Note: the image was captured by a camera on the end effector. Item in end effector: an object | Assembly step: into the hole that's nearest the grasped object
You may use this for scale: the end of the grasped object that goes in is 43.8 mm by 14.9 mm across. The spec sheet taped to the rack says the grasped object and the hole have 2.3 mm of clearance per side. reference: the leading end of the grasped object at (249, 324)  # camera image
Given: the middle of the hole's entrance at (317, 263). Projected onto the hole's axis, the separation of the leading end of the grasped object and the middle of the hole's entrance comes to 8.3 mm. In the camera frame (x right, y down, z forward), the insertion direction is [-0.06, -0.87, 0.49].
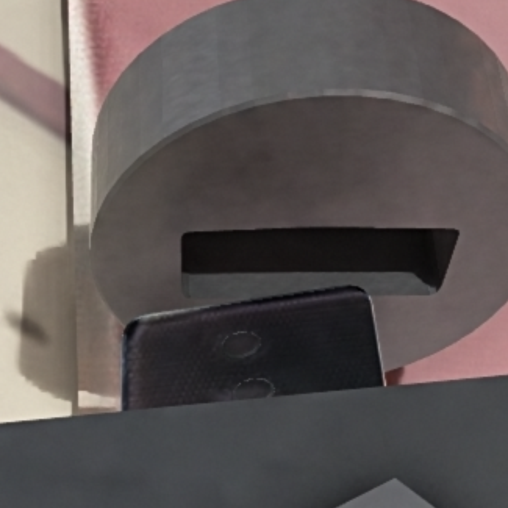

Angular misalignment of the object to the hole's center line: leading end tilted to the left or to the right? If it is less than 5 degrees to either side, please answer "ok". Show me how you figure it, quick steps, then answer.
Leading end at (249, 324)
10 mm back along its center line: (252, 367)
If it were straight, that would be at (252, 371)
The difference has a component of 0.7 px to the right
At about 5.78 px/mm, that's 0.7 / 5.78 = 0.1 mm
Its rear end leans asin(0.1 / 10) = 1° that way, so its leading end points to the left
Final answer: ok
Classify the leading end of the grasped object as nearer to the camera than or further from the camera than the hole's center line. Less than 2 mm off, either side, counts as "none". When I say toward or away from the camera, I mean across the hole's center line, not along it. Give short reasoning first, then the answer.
Leading end at (249, 324), hole at (317, 263)
Gap along the axis ≈ 8.3 mm
Pushed straight in, it lands at (246, 287)
Its miss has a component of 17.4 px further from the camera
Scale that way ≈ 3.49 px/mm
Offset = 17.4 / 3.49 = 5.0 mm
Final answer: Further
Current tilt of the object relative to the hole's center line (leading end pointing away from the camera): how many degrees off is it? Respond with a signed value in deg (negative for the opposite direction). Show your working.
If it were straight, the object would be seen about 54° from end-on
It's seen about 48° from end-on
Its rear end leans 54 - 48 = 6° nearer to the camera, so its leading end points further from the camera
Final answer: 6
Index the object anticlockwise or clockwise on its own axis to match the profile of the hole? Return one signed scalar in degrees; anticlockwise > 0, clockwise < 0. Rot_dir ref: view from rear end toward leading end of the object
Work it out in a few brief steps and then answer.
Across its leading end, its midline runs from (136, 341) to (363, 307)
Matched to the hole, that would run from (133, 326) to (363, 322)
So it's rolled about 11° anticlockwise
Final answer: -11
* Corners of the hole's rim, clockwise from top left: (179, 228), (462, 225), (441, 295), (181, 299)
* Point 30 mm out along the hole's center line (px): (332, 407)
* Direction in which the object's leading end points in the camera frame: [-0.07, -0.81, 0.58]
